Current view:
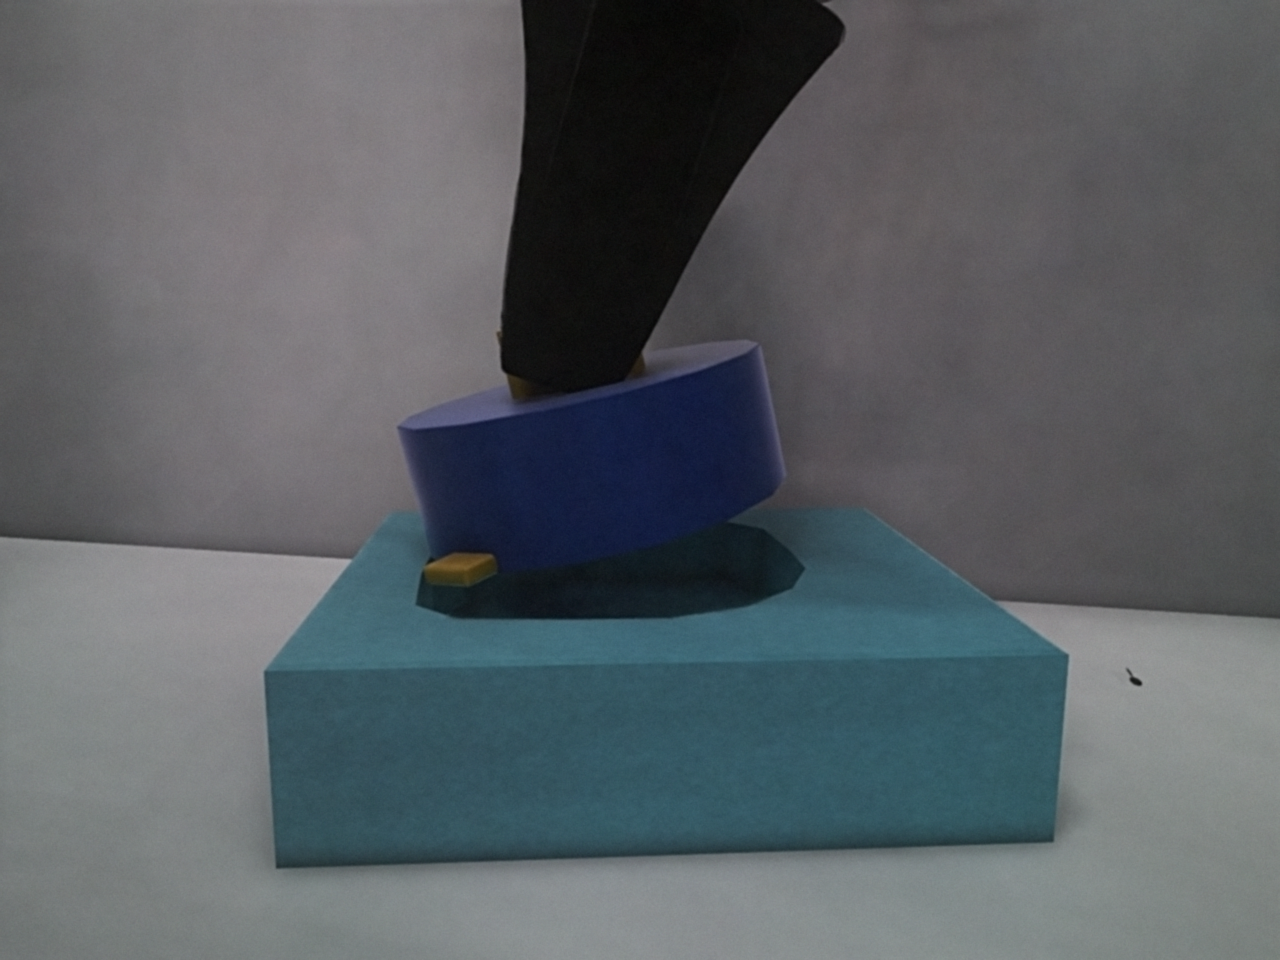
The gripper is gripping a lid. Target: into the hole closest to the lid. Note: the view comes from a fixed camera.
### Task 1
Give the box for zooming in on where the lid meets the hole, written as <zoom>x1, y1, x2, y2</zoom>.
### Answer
<zoom>350, 250, 1000, 900</zoom>
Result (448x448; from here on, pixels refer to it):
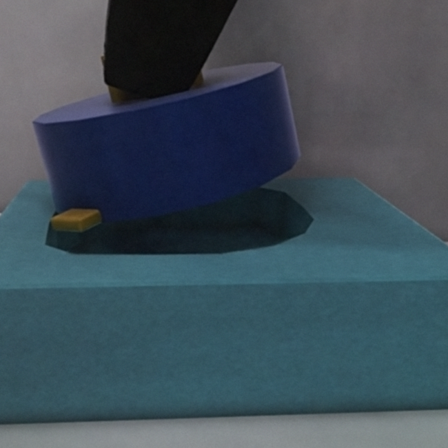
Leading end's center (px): [178, 179]
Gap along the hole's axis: 8.4 mm
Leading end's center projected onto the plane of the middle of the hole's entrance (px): [178, 207]
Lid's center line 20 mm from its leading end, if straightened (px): [178, 110]
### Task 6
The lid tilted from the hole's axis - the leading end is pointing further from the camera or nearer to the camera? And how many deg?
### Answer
Further, 1°
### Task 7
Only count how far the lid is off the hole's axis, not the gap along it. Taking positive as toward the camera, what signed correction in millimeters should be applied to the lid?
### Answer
+8.3 mm
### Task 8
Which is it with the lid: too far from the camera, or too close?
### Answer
Too far from the camera, 8.3 mm.
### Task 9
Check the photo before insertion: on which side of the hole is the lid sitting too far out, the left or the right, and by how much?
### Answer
The left, 1.1 mm
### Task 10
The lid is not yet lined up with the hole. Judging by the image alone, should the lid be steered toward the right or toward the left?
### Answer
Toward the right
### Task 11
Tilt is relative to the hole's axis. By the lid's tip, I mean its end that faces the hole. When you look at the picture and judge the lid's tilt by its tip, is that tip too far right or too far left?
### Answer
The tip is too far right.
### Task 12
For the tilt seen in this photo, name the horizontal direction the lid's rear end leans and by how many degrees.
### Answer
Left, 13°
